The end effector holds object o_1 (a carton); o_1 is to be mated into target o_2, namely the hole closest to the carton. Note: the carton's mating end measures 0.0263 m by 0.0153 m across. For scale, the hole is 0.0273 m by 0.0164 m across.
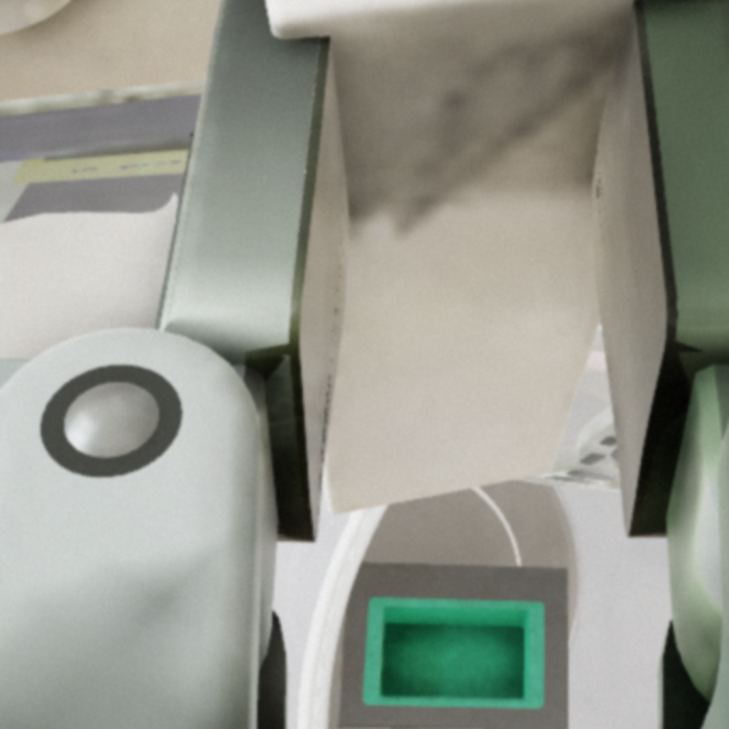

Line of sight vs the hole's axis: 13°

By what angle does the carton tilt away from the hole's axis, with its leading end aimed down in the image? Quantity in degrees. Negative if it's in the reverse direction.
-2

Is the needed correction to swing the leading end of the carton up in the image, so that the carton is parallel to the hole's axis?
No

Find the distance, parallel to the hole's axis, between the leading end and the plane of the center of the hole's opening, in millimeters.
Hard to tell when looking along the axis: probably 106 to 135 mm. A side view would help.

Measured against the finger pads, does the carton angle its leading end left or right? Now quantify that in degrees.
1° left

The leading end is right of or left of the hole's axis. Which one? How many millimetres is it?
7.4 mm left

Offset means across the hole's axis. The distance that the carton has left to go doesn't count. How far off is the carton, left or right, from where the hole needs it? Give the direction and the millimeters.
7.4 mm left

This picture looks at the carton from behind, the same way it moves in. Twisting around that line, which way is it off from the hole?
Counterclockwise.

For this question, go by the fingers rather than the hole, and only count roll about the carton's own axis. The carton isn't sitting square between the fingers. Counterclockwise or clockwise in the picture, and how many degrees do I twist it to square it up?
Clockwise, 13°
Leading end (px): (430, 433)
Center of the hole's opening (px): (455, 652)
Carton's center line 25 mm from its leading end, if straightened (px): (436, 344)
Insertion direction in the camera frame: [-0.11, 0.46, 0.88]
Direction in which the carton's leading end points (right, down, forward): [-0.11, 0.44, 0.89]
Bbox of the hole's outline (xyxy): [378, 606, 529, 699]
